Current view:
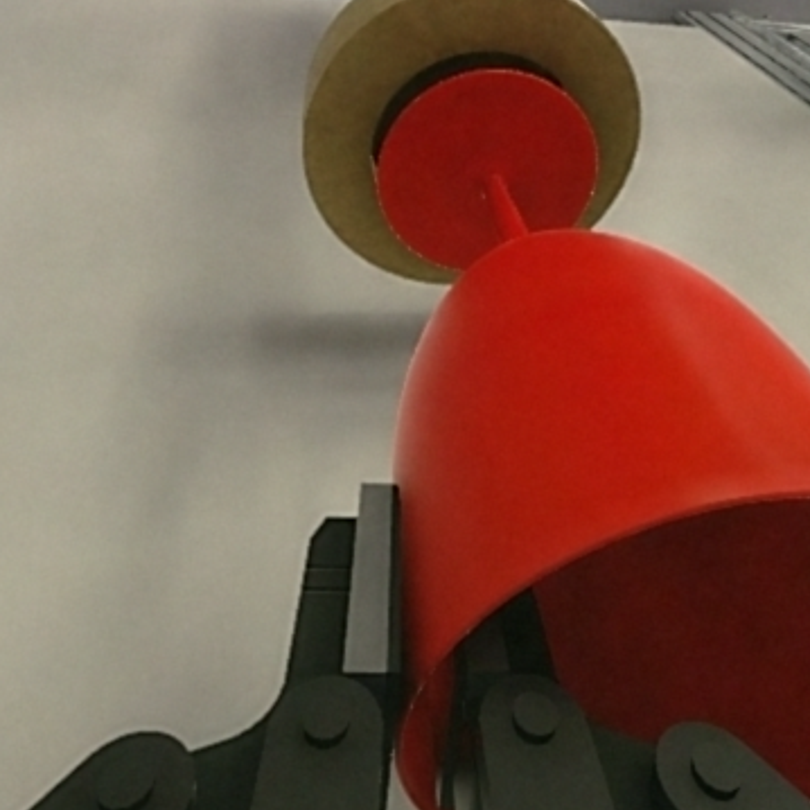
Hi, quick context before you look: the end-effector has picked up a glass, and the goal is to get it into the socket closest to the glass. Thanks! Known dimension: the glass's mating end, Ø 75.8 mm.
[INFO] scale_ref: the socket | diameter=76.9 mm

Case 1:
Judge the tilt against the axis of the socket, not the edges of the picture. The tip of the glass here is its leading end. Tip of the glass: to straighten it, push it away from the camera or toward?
Toward

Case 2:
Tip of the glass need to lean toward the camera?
Yes

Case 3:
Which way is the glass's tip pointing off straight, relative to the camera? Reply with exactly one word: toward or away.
away
